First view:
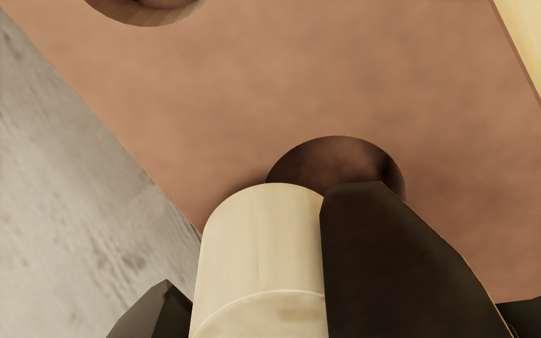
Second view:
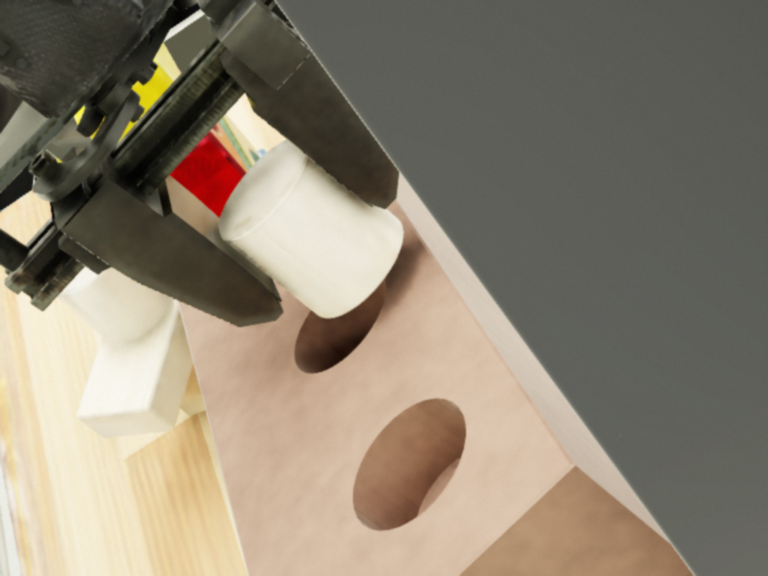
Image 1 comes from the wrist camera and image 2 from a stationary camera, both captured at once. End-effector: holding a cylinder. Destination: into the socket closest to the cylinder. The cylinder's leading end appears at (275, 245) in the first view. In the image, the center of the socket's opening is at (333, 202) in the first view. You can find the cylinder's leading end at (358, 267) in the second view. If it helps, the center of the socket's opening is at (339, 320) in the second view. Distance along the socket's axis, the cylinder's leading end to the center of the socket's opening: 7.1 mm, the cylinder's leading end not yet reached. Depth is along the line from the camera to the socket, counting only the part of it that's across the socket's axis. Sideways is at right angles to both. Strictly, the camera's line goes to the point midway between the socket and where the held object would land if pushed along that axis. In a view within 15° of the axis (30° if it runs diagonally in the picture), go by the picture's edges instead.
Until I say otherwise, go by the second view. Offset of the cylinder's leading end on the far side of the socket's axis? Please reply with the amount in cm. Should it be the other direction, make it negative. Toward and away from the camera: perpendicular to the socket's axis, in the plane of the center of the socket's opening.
-0.47
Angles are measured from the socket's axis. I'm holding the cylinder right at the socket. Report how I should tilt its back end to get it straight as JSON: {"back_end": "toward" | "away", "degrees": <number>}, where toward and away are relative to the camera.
{"back_end": "toward", "degrees": 2}
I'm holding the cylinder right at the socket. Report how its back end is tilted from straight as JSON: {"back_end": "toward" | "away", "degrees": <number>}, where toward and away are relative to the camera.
{"back_end": "away", "degrees": 2}
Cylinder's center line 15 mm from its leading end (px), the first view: (278, 297)
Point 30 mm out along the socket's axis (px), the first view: (354, 300)
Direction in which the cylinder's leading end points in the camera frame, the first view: [-0.03, -0.47, 0.88]
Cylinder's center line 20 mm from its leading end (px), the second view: (295, 215)
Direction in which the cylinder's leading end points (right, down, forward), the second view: [0.69, 0.57, 0.45]
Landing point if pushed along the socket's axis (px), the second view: (380, 285)
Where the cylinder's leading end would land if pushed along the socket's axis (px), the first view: (274, 225)
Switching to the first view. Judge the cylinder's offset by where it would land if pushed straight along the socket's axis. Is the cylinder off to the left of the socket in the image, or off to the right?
It's off to the left.
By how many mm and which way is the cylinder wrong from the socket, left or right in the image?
12.4 mm left
